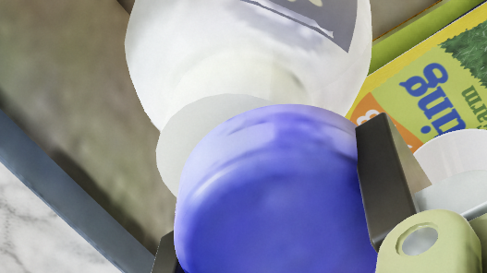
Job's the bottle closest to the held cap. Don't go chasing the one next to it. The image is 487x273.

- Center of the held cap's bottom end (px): (279, 190)
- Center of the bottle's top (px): (235, 161)
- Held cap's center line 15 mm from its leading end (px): (286, 241)
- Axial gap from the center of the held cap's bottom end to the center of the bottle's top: 18.2 mm
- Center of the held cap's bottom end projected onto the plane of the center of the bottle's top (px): (281, 136)
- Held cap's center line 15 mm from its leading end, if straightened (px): (278, 243)

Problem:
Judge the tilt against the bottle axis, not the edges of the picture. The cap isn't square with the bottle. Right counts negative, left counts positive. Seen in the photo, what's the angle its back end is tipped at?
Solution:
-5°

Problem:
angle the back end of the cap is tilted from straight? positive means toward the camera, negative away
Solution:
+3°

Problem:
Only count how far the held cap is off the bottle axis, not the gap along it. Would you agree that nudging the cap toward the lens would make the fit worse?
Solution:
Yes

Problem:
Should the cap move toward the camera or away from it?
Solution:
away
